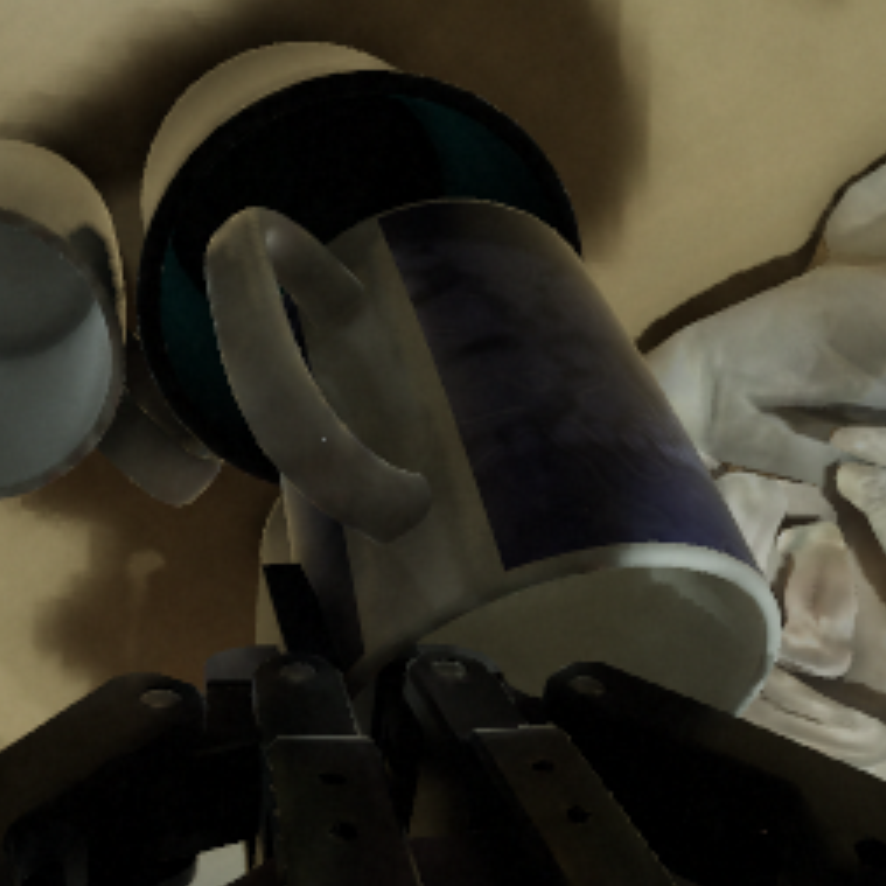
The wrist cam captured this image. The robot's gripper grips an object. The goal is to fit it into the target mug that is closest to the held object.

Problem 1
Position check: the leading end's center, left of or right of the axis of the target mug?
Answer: Right
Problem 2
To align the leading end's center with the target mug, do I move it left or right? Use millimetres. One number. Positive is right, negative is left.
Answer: -12.1
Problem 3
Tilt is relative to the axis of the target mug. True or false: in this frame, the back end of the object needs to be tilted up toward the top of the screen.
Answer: True
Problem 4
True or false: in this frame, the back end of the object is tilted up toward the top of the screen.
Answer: False
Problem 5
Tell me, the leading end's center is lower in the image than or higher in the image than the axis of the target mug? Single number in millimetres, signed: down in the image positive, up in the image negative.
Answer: +5.6
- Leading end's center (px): (433, 348)
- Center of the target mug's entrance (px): (371, 304)
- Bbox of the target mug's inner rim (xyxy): [160, 94, 568, 484]
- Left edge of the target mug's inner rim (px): (157, 299)
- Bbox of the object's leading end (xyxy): [263, 196, 594, 473]
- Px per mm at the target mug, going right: 4.4
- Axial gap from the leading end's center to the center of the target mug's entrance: 10.6 mm
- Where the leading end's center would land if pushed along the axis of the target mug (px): (420, 329)
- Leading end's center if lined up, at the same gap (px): (383, 322)
